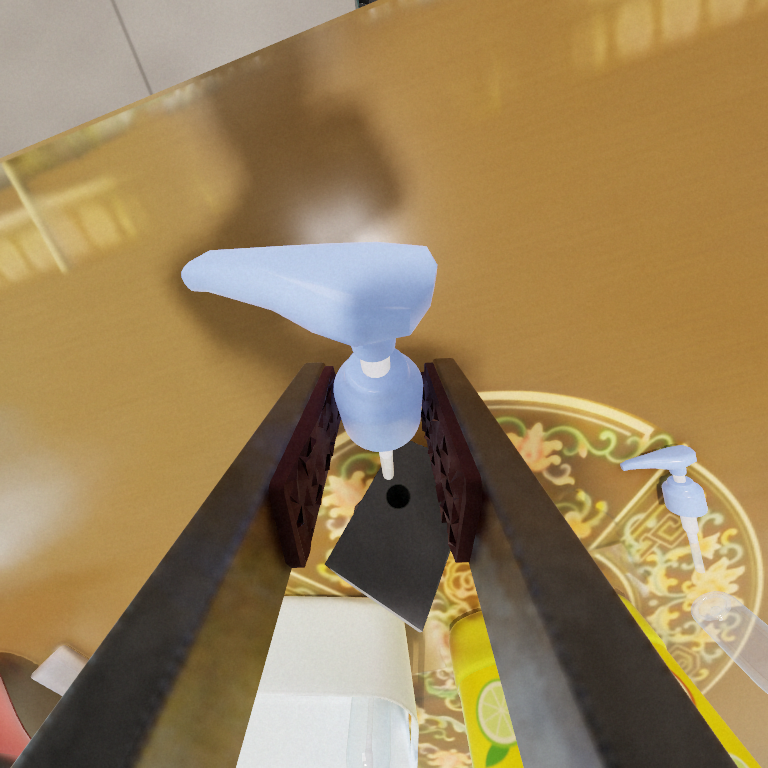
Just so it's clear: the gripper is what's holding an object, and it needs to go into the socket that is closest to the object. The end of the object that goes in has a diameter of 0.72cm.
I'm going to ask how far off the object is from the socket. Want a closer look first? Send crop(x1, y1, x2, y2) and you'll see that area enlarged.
crop(320, 420, 430, 530)
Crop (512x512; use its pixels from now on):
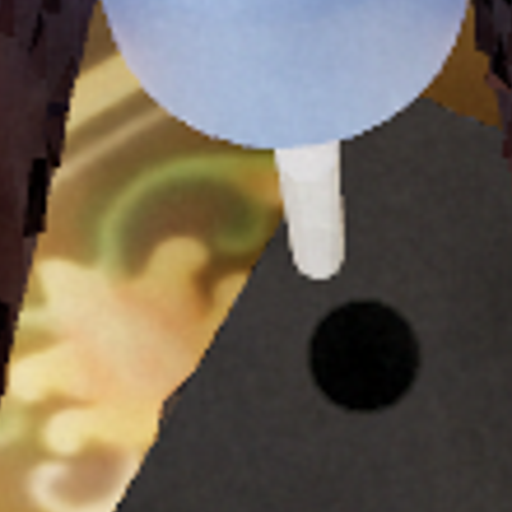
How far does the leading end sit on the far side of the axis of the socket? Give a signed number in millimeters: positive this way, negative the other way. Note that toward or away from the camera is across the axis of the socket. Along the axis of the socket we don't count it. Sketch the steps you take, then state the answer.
Leading end at x=318, y=252, socket at x=363, y=354
Gap along the axis ≈ 27.7 mm
Pushed straight in, it lands at x=332, y=360
Its miss has a component of 2.4 px closer to the camera
Scale that way ≈ 9.3 px/mm
Offset = 2.4 / 9.3 = 0.3 mm
So: -0.3
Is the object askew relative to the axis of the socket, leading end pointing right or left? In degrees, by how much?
0°
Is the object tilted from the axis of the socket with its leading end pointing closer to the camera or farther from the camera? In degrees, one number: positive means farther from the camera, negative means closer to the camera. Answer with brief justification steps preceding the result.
If it were straight, the object would be seen about 24° from end-on
It's seen about 15° from end-on
Its tail end leans 24 - 15 = 9° closer to the camera, so its leading end points farther from the camera
So: 9
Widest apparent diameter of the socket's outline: 110 px
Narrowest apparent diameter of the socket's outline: 106 px
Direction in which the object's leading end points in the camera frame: [0.04, 0.54, 0.84]
